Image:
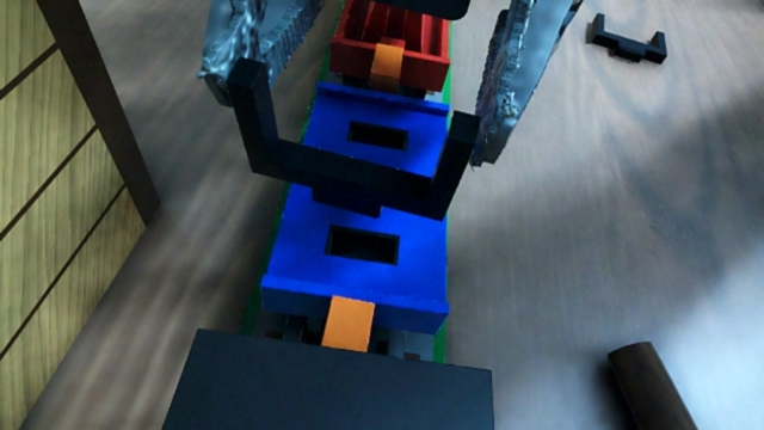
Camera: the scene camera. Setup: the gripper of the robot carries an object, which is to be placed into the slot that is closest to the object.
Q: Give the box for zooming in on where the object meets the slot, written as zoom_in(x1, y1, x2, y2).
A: zoom_in(190, 20, 520, 350)
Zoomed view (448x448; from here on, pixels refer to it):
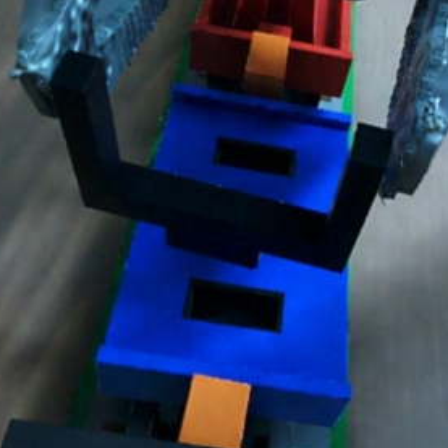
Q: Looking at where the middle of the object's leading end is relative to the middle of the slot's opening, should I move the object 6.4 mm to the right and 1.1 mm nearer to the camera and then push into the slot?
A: No. Swing the object's top 2° to the right and 8° further from the camera, pivoting on its lower end. Roll it 8° anticlockwise, as seen from its top. Then make that move, and guide it straight in.
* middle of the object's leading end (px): (216, 247)
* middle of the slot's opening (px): (234, 305)
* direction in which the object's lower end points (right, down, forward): [-0.09, 0.48, 0.87]
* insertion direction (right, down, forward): [-0.14, 0.59, 0.80]
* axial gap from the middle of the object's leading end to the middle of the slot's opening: 19.7 mm
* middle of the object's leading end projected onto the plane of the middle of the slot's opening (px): (209, 296)
